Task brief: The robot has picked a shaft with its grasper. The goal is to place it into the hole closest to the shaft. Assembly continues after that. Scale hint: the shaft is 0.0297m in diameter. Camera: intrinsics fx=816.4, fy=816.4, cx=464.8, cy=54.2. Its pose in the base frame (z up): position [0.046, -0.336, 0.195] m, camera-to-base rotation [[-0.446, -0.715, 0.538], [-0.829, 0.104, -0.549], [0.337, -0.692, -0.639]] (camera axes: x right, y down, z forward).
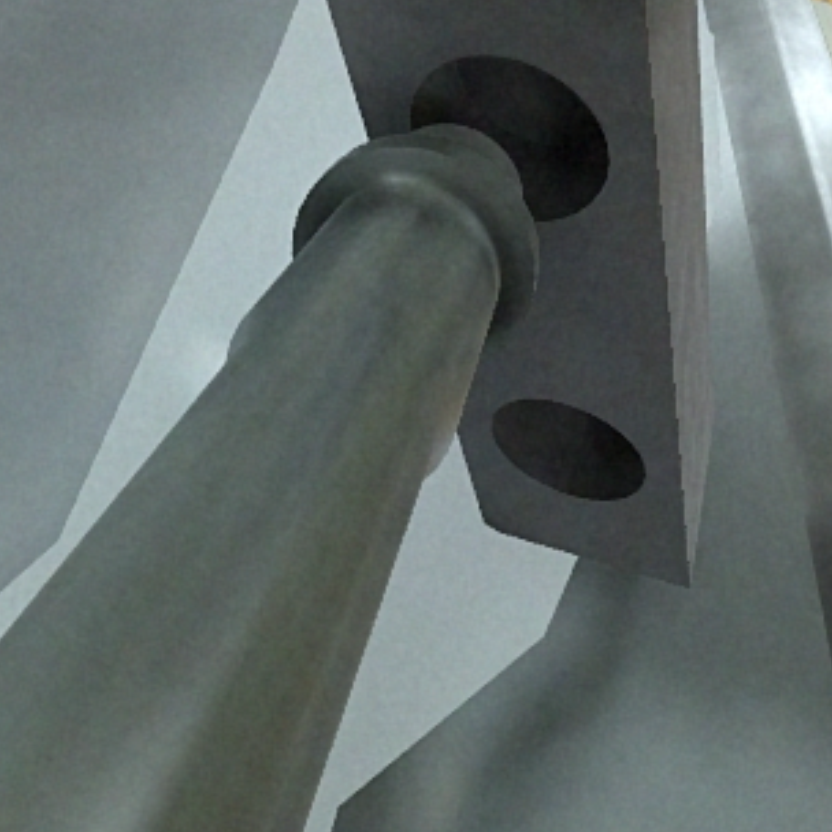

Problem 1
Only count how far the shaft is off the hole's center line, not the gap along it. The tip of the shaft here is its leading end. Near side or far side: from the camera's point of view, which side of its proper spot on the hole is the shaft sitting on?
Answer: Far side
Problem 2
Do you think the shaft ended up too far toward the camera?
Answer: No
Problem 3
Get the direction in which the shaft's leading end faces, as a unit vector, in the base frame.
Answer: [0.59, -0.71, -0.39]
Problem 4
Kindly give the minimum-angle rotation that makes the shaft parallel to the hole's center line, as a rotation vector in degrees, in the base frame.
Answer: [-18, -14, 0]
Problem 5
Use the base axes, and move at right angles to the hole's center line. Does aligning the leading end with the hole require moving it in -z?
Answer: no
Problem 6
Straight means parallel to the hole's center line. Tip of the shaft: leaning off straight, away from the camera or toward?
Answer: Away
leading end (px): (451, 191)
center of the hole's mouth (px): (505, 143)
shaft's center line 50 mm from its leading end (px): (328, 412)
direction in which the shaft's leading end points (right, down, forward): [0.20, -0.23, 0.95]
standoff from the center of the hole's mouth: 8 mm
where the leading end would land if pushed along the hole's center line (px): (470, 156)
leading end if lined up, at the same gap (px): (487, 178)
